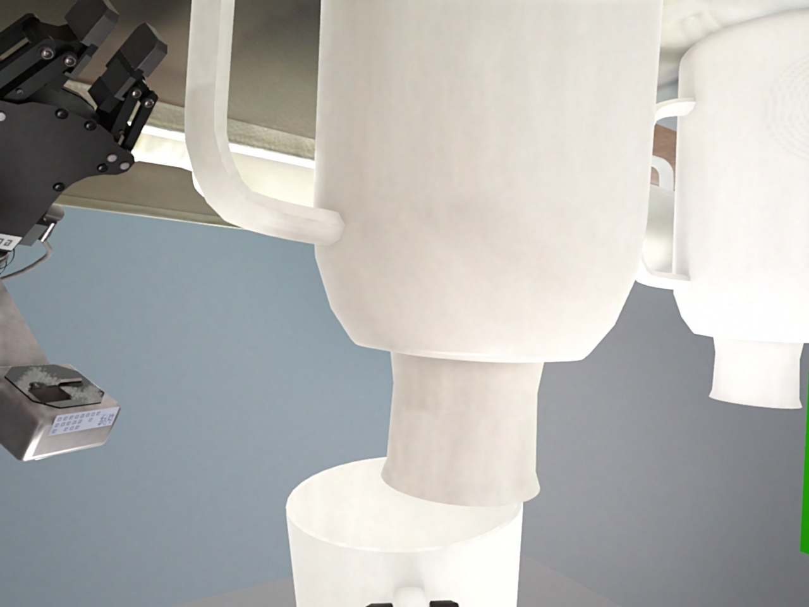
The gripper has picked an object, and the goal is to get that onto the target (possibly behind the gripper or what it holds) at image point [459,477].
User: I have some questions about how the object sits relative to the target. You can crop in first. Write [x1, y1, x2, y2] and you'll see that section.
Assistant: [130, 197, 540, 607]
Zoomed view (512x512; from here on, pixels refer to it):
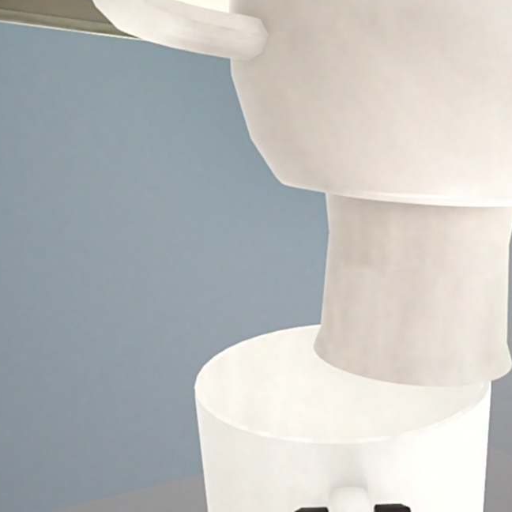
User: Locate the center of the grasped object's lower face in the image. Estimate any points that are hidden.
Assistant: [342, 370]
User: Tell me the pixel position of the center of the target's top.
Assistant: [411, 350]
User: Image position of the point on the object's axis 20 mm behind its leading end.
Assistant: [344, 433]
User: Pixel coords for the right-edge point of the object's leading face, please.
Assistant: [489, 371]
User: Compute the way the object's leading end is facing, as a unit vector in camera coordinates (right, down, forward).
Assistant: [-0.02, -1.00, -0.05]
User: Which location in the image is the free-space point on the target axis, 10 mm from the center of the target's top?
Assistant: [409, 382]
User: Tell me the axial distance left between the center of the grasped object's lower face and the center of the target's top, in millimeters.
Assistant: 7.4
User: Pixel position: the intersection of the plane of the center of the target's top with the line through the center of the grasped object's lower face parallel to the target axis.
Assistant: [344, 347]
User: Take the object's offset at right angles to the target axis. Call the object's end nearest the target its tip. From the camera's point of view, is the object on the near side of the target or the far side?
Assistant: The near side.
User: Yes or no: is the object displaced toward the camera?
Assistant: Yes
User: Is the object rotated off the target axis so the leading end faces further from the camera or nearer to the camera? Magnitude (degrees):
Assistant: 4° nearer
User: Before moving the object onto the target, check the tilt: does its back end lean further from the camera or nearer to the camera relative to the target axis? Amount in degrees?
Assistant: 4° further
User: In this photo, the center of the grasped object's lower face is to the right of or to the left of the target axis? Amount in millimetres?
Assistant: 21.1 mm left
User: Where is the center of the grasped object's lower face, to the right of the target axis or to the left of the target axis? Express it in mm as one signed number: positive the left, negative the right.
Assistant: 21.1
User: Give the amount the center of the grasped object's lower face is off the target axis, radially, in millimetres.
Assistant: 21.2
